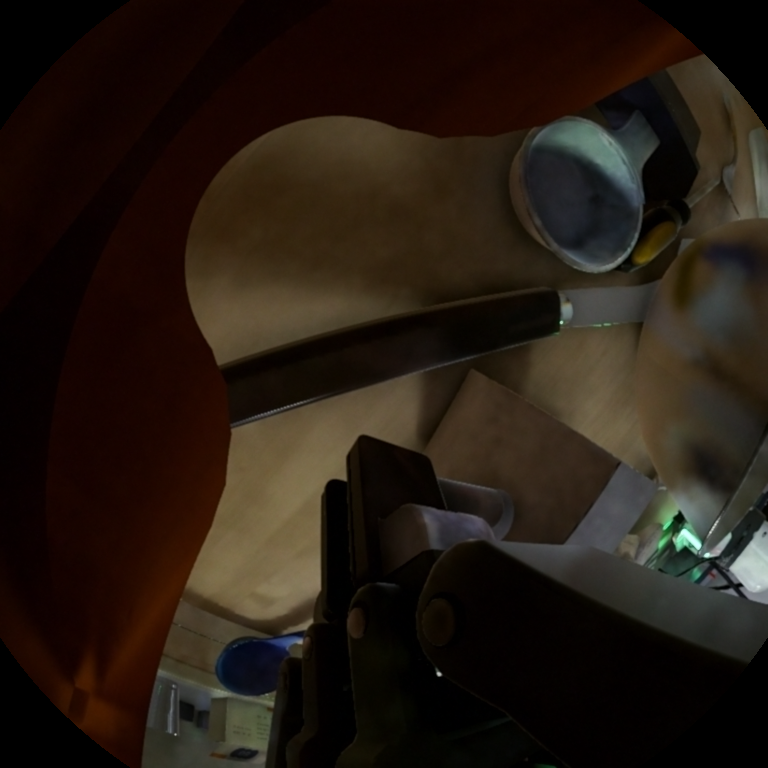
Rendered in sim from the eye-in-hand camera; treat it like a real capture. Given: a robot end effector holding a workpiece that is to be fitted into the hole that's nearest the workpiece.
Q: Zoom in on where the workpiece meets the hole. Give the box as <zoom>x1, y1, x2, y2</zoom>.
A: <zoom>390, 450, 530, 590</zoom>
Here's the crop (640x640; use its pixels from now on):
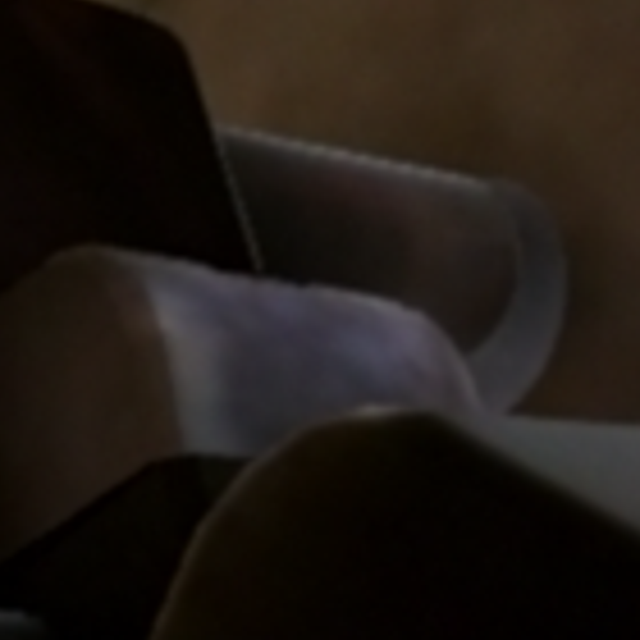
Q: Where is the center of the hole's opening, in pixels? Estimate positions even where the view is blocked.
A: [465, 305]
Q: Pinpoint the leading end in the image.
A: [451, 270]
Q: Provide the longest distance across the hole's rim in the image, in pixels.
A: 263 px
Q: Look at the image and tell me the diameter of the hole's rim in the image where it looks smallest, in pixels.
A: 180 px
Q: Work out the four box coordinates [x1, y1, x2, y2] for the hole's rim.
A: [374, 178, 566, 434]
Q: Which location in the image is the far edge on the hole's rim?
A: [382, 284]
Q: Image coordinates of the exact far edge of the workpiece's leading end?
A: [385, 255]
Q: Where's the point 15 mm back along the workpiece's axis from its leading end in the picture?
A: [308, 251]
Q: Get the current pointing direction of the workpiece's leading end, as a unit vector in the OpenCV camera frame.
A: [0.85, 0.33, 0.42]
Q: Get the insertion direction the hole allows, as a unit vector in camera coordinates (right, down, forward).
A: [0.87, 0.39, 0.30]
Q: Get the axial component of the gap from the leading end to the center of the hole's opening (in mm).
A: 2.4 mm
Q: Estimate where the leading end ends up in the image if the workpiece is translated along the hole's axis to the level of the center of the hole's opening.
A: [473, 275]
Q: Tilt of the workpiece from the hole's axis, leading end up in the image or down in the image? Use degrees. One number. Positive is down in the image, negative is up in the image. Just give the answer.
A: -5
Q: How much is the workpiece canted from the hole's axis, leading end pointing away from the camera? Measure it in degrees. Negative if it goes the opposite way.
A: 6
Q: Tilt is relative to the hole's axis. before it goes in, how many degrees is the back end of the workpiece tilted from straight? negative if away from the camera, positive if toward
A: +6°
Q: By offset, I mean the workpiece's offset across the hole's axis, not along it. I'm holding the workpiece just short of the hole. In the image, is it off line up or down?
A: up
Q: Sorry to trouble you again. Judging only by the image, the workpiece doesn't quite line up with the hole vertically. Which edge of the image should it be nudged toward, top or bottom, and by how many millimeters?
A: Bottom, 2.4 mm
